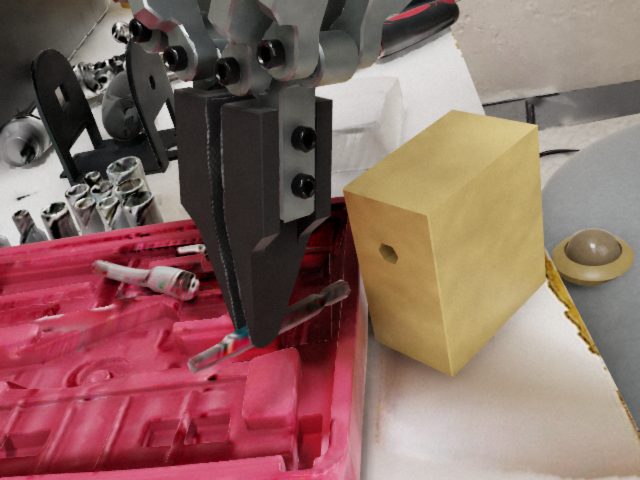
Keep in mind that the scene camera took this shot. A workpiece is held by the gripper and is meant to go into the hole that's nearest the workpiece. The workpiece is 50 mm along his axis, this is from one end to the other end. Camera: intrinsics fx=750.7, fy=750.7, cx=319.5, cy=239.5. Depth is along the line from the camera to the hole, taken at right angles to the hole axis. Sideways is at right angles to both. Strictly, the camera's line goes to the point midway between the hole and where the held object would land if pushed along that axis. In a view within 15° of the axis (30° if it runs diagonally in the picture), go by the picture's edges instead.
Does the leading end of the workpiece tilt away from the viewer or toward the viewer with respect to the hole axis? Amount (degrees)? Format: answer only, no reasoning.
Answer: 9° away
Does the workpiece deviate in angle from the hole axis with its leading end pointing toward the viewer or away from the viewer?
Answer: Away
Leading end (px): (345, 287)
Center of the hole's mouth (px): (388, 253)
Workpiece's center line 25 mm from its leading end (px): (274, 323)
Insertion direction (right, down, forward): [0.68, -0.51, 0.52]
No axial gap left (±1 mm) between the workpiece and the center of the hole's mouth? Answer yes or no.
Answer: No
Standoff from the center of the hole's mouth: 18 mm
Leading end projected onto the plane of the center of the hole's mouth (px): (388, 252)
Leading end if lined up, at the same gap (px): (345, 289)
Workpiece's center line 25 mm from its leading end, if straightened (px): (278, 342)
